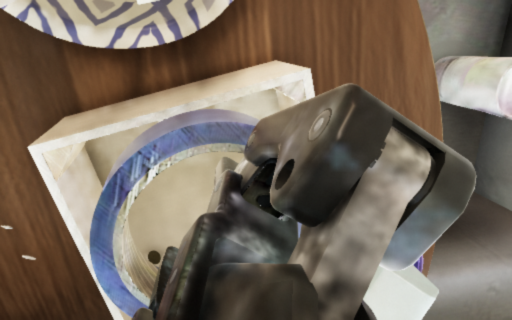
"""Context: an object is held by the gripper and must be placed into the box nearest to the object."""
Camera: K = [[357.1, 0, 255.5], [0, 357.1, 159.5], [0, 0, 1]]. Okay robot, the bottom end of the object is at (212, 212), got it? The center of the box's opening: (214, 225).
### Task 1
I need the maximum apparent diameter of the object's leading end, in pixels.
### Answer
212 px
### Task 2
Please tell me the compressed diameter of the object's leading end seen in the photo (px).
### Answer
187 px
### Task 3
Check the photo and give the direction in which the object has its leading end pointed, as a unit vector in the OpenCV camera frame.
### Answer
[-0.24, -0.32, 0.92]
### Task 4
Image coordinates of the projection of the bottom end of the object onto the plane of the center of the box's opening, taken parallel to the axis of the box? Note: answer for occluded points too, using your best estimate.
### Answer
(209, 199)
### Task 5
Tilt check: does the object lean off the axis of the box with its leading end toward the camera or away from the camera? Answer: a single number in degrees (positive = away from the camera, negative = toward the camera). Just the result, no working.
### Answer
0
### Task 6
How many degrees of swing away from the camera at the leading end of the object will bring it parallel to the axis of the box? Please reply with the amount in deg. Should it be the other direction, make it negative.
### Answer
0
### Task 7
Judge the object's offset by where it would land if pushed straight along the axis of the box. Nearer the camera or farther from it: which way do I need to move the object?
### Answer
Farther from it.
